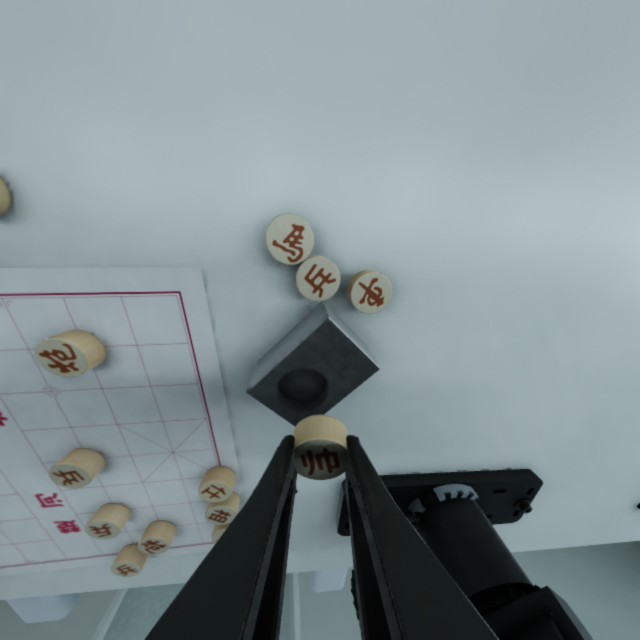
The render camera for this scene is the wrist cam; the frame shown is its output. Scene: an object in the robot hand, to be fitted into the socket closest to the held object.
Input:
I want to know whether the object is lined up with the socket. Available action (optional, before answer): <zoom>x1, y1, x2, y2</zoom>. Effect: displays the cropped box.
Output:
<zoom>240, 340, 370, 470</zoom>
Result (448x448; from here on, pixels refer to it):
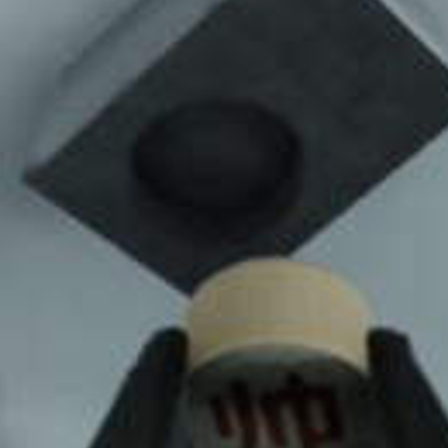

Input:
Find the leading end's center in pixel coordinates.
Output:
(277, 323)

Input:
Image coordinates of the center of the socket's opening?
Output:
(215, 175)

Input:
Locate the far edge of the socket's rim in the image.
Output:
(221, 246)

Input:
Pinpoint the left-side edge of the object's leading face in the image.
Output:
(183, 325)

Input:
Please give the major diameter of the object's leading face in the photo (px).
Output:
187 px

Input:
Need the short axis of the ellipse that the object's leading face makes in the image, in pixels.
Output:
133 px

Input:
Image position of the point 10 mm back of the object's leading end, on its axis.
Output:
(277, 397)

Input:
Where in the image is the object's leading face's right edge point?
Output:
(370, 320)

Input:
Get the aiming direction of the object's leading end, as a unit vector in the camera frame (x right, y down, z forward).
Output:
[0.00, -0.38, 0.92]

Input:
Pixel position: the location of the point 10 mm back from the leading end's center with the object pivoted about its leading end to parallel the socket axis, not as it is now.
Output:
(284, 394)

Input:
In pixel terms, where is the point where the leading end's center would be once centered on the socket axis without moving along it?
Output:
(218, 297)

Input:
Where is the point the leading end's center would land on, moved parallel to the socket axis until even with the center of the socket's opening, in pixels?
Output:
(263, 198)

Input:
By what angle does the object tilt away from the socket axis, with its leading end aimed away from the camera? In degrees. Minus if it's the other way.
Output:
-2

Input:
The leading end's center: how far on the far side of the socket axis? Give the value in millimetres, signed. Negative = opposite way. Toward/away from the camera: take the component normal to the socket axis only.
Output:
5.4

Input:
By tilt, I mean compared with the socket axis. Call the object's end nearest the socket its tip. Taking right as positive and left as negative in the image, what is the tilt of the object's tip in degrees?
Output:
5°

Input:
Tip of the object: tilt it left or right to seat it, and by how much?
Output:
Left by 5°
